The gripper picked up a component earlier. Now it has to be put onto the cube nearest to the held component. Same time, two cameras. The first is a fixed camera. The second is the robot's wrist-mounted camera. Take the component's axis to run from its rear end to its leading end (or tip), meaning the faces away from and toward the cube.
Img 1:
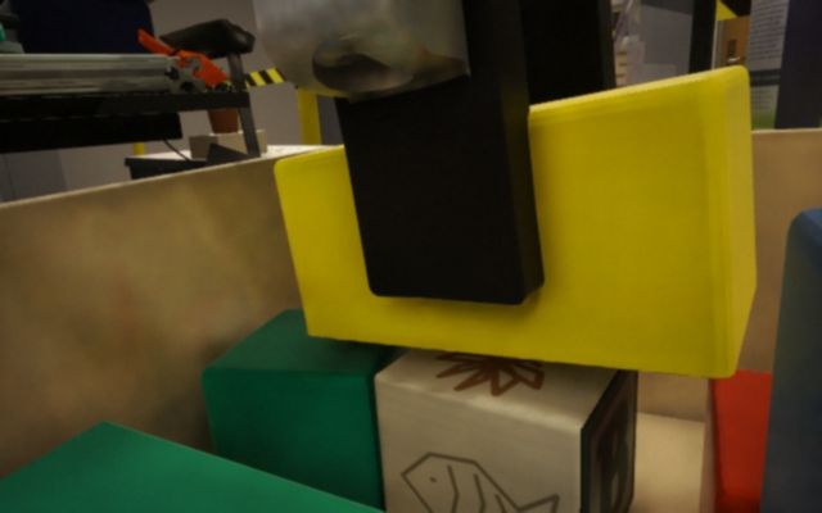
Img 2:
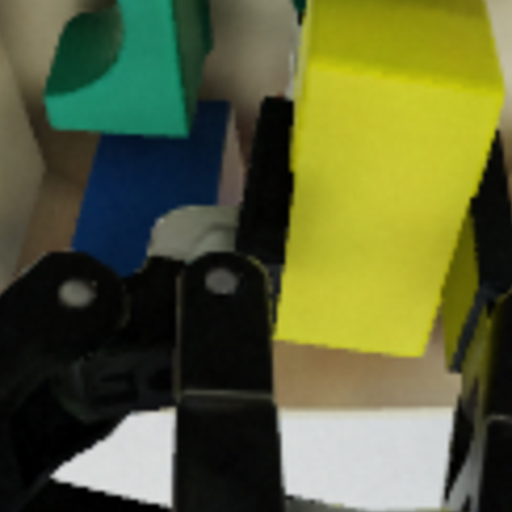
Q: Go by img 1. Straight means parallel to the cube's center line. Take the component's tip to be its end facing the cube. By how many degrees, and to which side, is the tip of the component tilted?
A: 7° to the right
